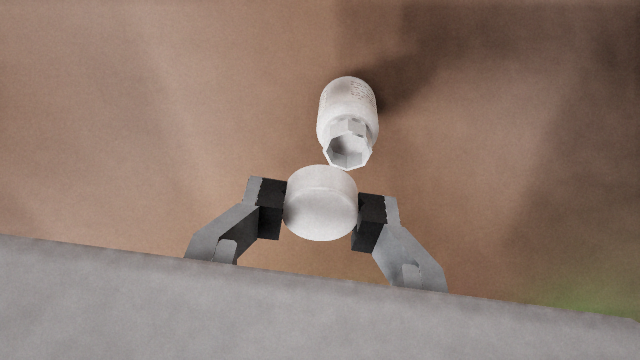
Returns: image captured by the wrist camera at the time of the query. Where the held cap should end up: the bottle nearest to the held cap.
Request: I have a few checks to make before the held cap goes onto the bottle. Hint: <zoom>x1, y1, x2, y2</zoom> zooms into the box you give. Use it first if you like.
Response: <zoom>250, 80, 410, 240</zoom>
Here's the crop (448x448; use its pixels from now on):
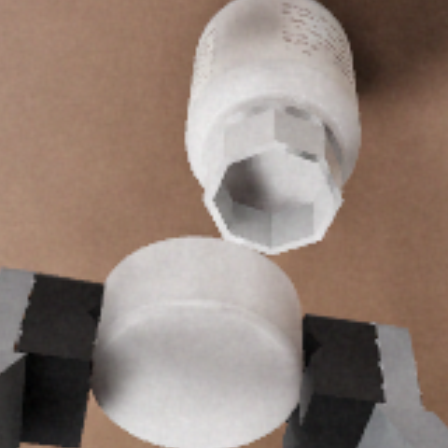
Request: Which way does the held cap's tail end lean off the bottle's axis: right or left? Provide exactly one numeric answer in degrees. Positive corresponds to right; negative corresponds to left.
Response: +1
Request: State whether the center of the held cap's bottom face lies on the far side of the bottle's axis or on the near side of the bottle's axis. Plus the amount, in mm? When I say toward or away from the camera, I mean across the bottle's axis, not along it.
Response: 4 mm to the near side
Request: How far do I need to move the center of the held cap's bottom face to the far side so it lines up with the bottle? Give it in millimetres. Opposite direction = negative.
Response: +4
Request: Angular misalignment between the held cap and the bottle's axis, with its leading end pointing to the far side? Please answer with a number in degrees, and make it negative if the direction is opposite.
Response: -2
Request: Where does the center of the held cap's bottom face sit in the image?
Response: (199, 313)
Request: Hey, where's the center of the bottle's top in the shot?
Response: (273, 200)
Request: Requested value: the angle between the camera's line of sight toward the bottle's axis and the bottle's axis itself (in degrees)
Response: 35
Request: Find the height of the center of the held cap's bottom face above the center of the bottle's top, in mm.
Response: 35
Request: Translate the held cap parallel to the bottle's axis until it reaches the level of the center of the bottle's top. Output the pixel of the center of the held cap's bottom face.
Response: (211, 180)
